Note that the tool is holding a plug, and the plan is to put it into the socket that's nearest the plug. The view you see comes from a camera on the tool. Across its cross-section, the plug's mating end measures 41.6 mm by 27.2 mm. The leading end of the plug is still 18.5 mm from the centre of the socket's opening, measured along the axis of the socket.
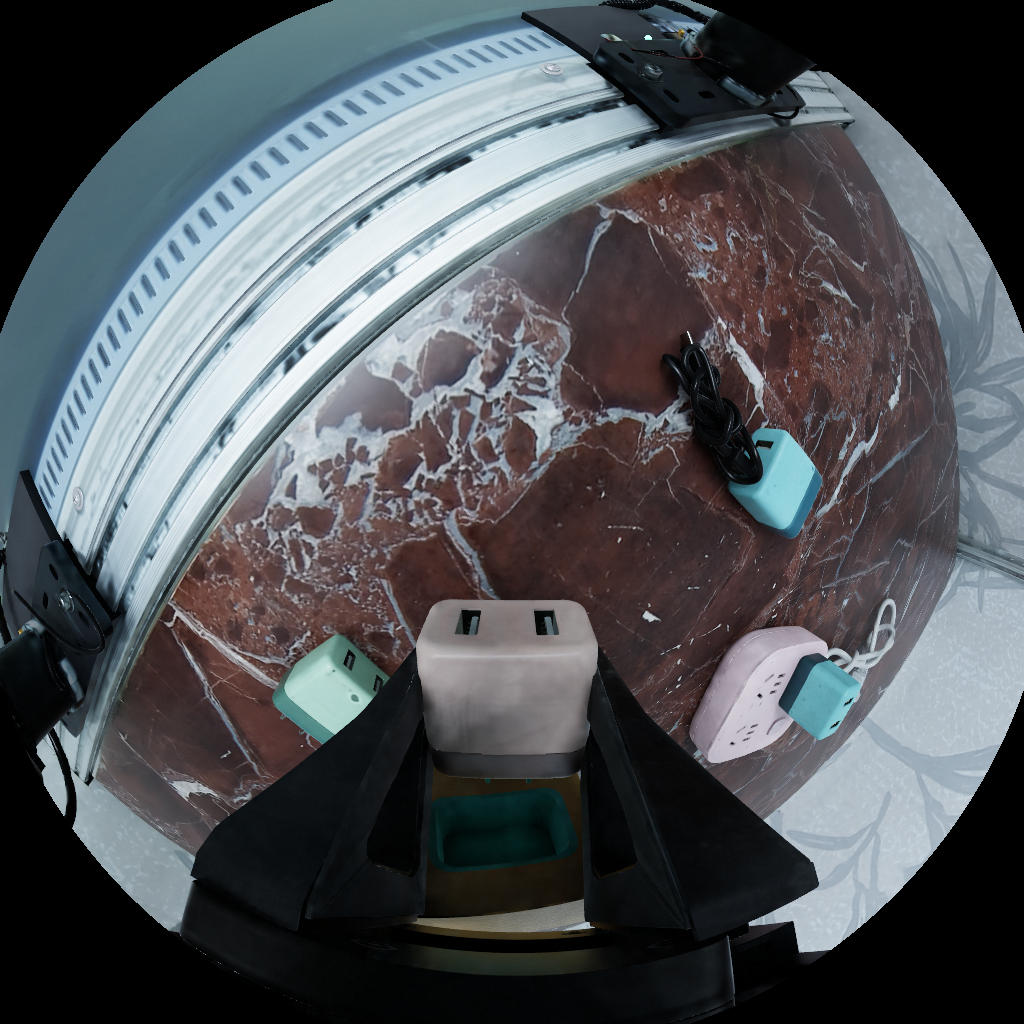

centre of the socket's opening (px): (500, 828)
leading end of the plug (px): (508, 777)
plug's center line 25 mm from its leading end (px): (507, 728)
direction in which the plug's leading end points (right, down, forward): [0.00, 0.97, 0.23]
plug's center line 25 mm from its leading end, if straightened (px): (510, 727)
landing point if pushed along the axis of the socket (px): (507, 806)

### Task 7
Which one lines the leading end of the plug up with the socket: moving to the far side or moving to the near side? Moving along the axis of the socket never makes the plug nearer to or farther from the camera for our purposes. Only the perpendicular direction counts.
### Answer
near side

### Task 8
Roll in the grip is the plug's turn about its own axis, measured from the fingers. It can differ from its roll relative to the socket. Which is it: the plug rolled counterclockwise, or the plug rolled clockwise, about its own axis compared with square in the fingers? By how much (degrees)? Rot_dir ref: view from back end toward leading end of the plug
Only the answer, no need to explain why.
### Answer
0.5 degrees counterclockwise

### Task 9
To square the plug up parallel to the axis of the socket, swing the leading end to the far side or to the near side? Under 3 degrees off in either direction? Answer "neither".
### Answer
neither

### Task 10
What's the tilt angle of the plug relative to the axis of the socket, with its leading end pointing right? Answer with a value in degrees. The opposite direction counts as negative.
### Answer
1.4

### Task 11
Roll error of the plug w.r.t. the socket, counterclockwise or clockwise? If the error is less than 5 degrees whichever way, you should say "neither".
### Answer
clockwise

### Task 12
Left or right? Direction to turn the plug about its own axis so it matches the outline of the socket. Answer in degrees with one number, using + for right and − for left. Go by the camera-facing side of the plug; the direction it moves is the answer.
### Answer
10.1
